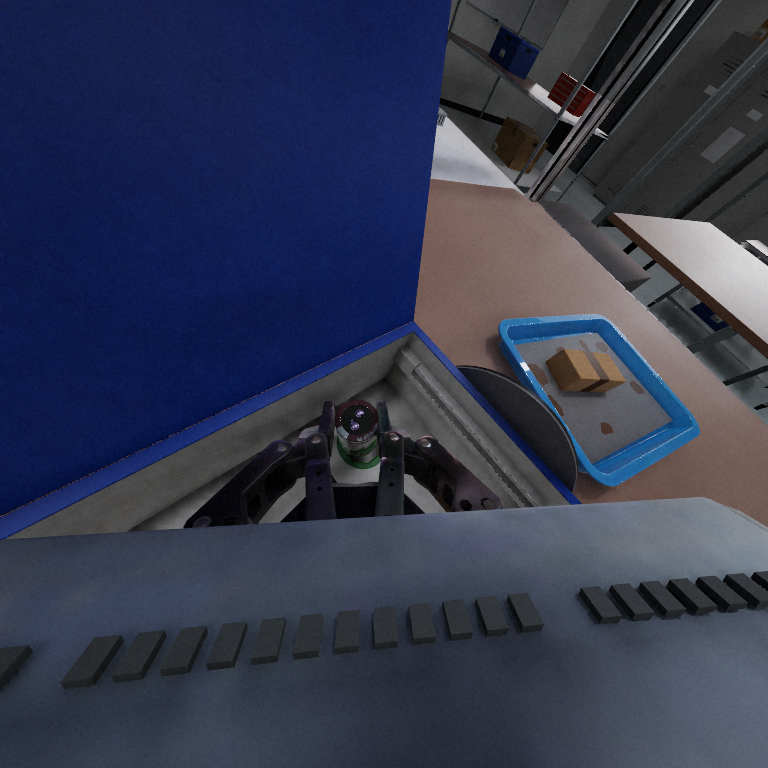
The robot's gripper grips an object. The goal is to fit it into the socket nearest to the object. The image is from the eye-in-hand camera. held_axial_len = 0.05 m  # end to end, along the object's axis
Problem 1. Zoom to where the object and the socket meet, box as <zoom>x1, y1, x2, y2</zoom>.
<zoom>320, 380, 430, 490</zoom>
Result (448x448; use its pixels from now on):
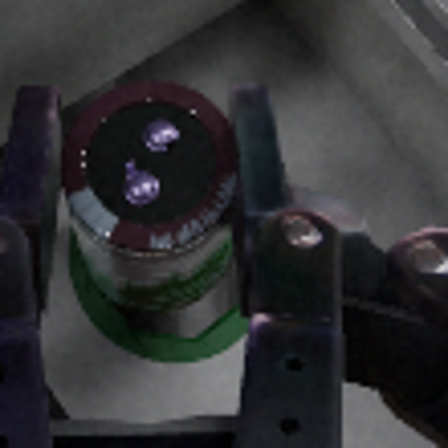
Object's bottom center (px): (158, 240)
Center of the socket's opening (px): (172, 256)
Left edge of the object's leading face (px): (83, 237)
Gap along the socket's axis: 6.2 mm
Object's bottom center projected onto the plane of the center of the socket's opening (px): (150, 250)
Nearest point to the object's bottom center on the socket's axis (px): (179, 247)
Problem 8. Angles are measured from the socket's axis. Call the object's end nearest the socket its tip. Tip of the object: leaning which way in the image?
Right
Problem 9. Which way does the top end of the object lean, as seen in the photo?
Left
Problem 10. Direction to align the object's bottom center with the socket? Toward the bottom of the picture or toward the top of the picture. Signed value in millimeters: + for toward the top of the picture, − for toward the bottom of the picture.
-0.9
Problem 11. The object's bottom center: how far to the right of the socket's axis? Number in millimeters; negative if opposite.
-4.6
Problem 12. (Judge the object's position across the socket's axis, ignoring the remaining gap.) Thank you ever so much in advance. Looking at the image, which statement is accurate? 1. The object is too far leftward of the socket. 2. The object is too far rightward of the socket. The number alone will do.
1
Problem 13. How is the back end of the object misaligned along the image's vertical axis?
Tilted down
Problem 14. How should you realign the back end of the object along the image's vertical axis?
Tilt it up
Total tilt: 16°
